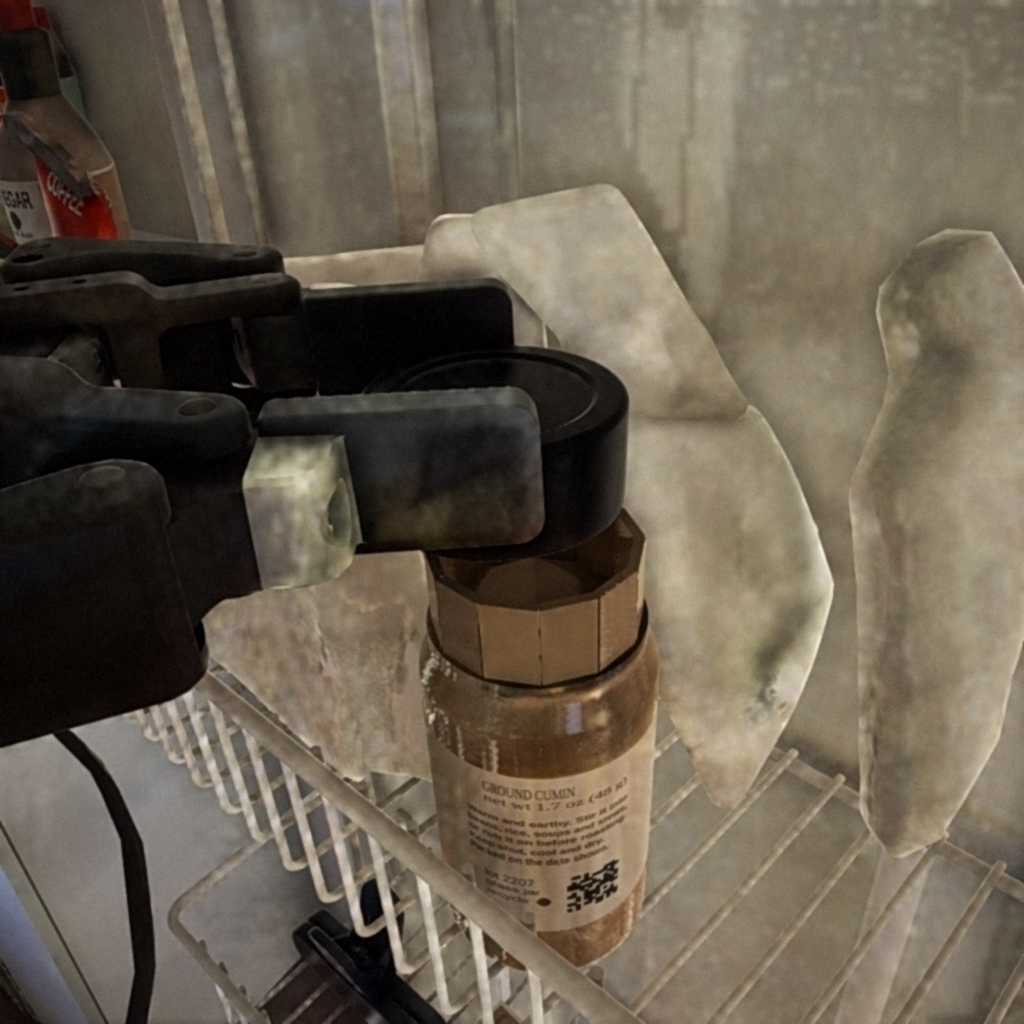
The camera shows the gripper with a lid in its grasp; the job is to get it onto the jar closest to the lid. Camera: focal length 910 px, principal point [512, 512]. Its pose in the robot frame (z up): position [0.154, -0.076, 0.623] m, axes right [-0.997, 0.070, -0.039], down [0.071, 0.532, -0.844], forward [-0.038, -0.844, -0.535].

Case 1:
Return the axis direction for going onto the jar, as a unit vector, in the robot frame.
[0.00, 0.00, -1.00]

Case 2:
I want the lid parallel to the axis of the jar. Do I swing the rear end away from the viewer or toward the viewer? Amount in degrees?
toward, 1 degree

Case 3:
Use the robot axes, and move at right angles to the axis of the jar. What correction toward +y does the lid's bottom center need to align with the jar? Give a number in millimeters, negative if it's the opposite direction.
3

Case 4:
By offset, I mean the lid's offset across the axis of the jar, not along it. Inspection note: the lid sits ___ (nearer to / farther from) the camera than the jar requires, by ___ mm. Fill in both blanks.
Farther from, 3 mm

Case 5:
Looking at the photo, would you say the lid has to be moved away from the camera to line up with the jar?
No

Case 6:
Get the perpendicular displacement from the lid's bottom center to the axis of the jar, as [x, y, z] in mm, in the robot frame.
[-6.0, 3.3, 0.0]

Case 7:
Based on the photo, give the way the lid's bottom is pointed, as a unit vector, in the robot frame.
[0.01, 0.02, -1.00]

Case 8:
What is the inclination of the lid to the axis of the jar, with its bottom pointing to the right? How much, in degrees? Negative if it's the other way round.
0
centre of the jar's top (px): [534, 540]
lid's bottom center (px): [496, 490]
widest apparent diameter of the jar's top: 219 px
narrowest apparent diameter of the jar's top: 124 px
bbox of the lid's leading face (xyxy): [368, 433, 624, 562]
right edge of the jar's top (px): [645, 535]
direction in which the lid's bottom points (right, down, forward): [0.03, 0.86, 0.52]
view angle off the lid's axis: 60 degrees
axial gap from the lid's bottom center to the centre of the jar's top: 9 mm
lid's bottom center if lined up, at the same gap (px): [532, 498]
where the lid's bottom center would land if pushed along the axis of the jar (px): [498, 532]
